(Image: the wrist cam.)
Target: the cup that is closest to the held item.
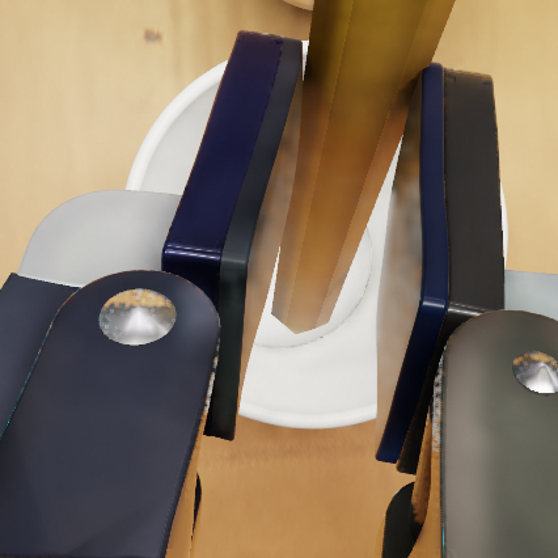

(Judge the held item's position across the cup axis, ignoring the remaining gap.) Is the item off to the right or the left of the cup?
It's off to the left.
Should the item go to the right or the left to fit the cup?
It should go to the right.
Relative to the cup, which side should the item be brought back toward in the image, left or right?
Right
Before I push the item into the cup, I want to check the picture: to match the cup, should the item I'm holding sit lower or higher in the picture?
higher
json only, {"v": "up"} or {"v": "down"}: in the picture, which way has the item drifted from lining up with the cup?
{"v": "down"}
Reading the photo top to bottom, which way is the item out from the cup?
Toward the bottom
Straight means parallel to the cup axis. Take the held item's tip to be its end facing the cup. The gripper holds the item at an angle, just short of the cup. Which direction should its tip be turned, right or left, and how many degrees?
Left, 2.3 degrees
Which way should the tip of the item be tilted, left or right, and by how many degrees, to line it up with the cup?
Left, 2.3 degrees
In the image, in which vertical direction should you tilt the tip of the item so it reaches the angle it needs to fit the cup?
Up
